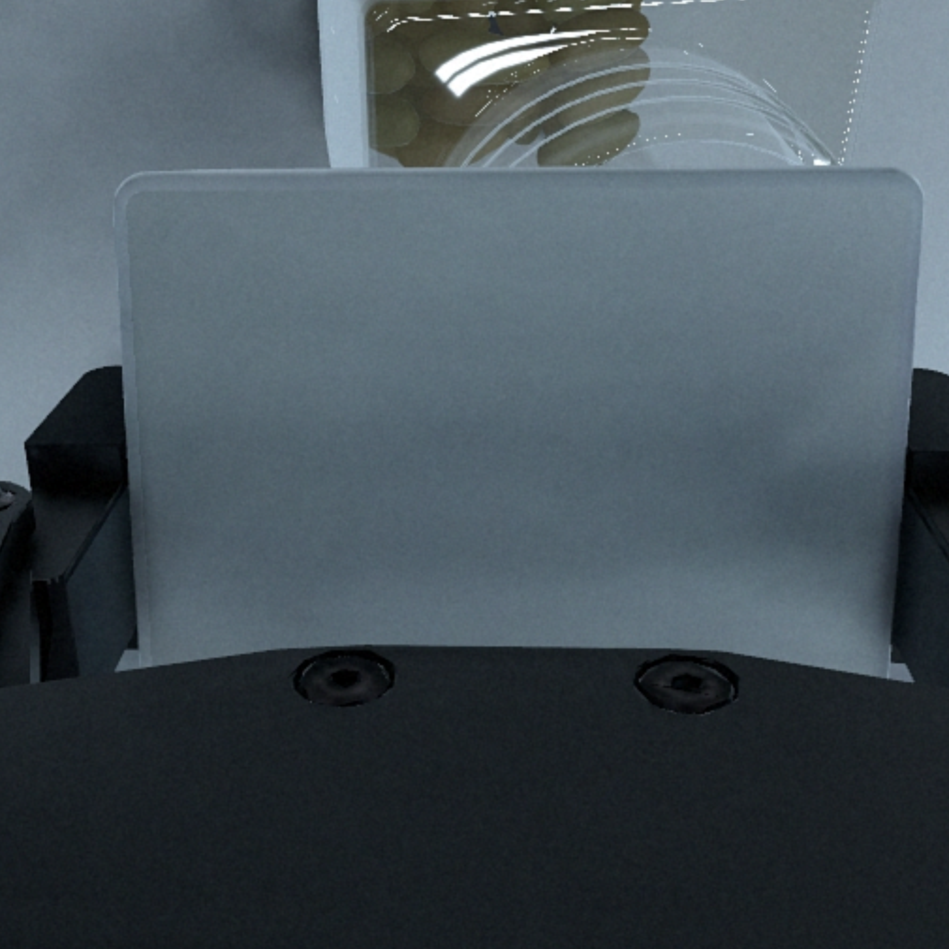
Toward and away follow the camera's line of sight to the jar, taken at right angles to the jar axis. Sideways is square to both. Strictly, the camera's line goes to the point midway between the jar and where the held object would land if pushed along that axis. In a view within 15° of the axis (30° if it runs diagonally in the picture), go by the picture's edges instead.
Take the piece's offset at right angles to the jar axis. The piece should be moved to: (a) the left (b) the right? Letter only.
b

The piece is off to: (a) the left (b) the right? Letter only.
a

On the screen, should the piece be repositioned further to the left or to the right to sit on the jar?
It should be repositioned further to the right.

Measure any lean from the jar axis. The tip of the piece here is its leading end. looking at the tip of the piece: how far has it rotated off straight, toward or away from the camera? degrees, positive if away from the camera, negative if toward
+26°

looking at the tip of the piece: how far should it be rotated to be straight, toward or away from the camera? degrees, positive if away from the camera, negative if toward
-26°

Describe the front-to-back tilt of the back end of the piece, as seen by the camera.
Leaning toward the camera
